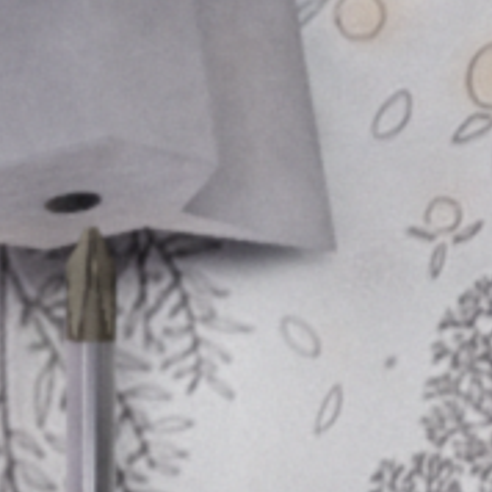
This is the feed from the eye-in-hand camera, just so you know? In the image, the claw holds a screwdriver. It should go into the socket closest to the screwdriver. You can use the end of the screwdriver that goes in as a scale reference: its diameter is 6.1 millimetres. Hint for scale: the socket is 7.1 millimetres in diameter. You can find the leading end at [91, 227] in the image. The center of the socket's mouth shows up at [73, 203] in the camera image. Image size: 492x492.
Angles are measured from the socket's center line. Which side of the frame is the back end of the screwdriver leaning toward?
Left
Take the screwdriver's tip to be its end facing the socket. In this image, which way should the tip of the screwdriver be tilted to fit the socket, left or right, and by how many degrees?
Left, 8 degrees
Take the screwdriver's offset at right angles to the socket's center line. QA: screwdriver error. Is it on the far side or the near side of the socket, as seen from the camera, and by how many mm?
Near side, 3.3 mm
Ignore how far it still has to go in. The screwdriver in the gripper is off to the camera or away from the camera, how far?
To the camera, 3.3 mm.
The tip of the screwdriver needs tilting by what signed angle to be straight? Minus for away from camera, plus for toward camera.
-16°
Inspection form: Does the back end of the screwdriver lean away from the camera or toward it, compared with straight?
The back end leans 16° away from the camera.
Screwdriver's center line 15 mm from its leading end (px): [90, 354]
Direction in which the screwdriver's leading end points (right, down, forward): [0.01, -0.98, -0.18]
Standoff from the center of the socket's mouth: 4.4 mm
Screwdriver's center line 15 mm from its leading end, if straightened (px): [109, 350]
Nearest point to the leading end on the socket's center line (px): [77, 238]
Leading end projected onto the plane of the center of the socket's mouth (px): [86, 191]
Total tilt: 18°
